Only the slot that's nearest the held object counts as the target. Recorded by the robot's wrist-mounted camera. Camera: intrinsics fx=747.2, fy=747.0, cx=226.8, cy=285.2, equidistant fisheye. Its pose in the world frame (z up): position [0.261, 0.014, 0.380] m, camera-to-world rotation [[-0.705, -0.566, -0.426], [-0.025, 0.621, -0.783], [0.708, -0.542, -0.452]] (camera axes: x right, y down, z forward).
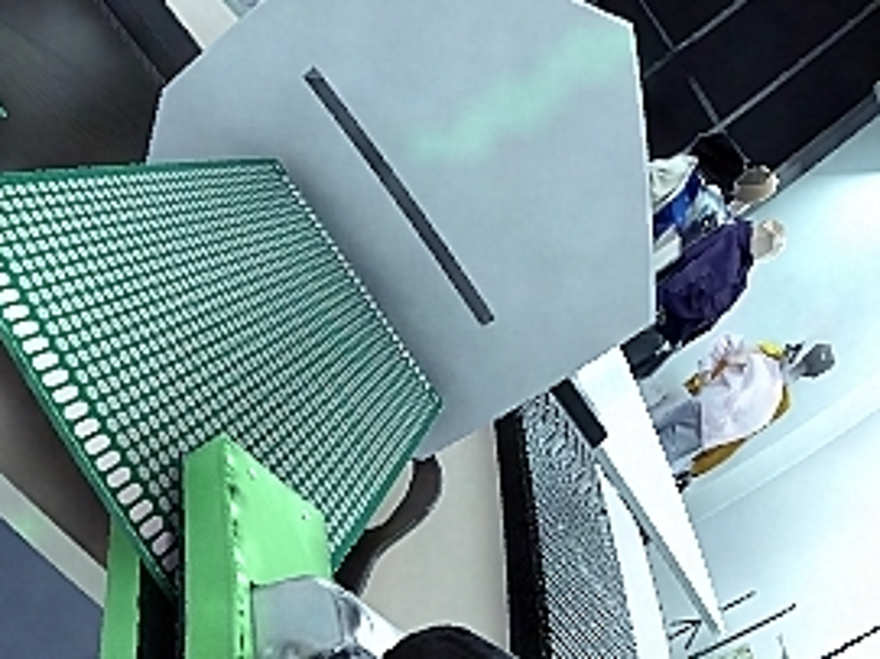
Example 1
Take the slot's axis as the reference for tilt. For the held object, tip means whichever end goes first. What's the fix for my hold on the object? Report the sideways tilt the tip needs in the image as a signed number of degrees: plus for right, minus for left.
-4°

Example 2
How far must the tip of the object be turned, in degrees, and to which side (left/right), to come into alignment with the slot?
4 degrees, left

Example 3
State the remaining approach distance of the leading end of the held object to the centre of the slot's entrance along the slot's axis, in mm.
Unclear from nearly end-on: roughly 0 to 20 mm. A look from the side would settle it.
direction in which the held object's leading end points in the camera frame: [0.46, -0.17, 0.87]

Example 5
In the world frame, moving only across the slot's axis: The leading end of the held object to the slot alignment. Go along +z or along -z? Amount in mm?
+z, 21.3 mm
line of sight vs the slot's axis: 12°

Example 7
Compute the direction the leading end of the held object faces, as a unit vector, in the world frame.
[-0.60, -0.80, 0.02]
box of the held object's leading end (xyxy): [272, 157, 444, 406]
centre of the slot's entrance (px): x=400, y=195

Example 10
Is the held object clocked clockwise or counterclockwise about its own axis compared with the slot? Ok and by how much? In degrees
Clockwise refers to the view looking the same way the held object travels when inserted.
counterclockwise, 1°
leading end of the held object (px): x=358, y=280
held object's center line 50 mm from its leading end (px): x=286, y=320
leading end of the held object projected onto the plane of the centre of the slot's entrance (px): x=364, y=275

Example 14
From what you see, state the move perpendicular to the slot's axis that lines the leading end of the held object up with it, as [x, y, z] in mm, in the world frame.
[9.9, -6.4, 21.3]

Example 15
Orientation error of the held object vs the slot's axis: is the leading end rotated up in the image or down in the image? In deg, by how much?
down, 2°

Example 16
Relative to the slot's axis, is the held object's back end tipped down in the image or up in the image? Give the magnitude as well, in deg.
up, 2°
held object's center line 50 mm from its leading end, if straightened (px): x=299, y=332
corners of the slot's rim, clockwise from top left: x=302, y=76, x=314, y=66, x=495, y=318, x=481, y=327

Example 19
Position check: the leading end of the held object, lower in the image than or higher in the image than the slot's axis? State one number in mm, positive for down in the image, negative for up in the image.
22.7

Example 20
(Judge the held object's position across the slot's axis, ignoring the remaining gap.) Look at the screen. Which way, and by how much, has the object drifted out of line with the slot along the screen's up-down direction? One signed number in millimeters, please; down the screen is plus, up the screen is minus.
+22.7 mm
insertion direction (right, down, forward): [0.40, -0.22, 0.89]
